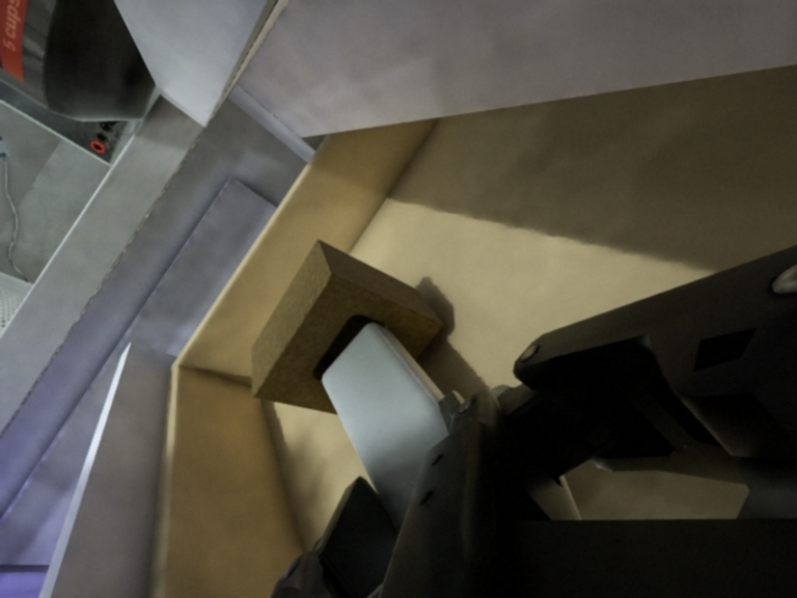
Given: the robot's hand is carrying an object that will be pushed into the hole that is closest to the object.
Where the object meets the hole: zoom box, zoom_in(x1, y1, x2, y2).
zoom_in(210, 280, 450, 520)
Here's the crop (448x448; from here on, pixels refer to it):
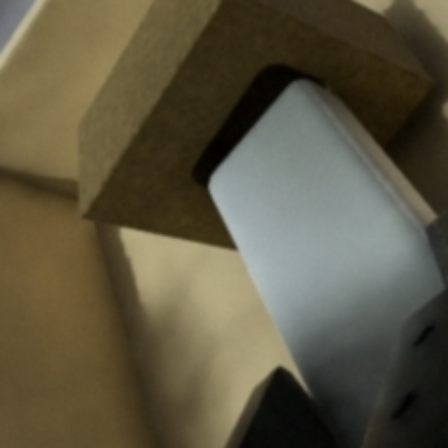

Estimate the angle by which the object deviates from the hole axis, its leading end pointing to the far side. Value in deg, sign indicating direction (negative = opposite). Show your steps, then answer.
If it were straight, the object would be seen about 43° from end-on
It's seen about 46° from end-on
Its tail end leans 46 - 43 = 3° to the far side, so its leading end points to the near side
So: -3

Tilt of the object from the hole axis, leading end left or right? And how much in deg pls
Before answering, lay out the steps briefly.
Leading end at (270, 136)
50 mm back along its center line: (363, 278)
If it were straight, that would be at (327, 289)
The difference has a component of 38.2 px right
At about 4.76 px/mm, that's 38.2 / 4.76 = 8.0 mm
Its tail end leans asin(8.0 / 50) = 9° that way, so its leading end points left
So: Left, 9°

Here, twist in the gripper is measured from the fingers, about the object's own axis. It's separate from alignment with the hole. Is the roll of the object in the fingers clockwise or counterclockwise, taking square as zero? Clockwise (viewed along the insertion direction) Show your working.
Across its leading end, its midline runs from (226, 187) to (315, 85)
Square in the fingers, that would run from (220, 184) to (321, 89)
So it's rolled about 9° counterclockwise
So: Counterclockwise

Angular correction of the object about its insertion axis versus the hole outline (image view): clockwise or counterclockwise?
counterclockwise

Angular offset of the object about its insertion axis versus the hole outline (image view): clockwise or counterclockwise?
clockwise

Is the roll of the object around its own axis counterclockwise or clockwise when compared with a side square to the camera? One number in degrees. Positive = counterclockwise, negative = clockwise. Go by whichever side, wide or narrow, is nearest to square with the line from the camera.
22

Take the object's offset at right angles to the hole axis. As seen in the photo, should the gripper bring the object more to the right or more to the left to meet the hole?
It should bring it more to the left.

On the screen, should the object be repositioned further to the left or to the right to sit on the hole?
It should be repositioned further to the left.
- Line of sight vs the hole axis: 42°
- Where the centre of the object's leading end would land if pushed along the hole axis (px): (268, 130)
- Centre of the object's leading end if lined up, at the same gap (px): (263, 139)
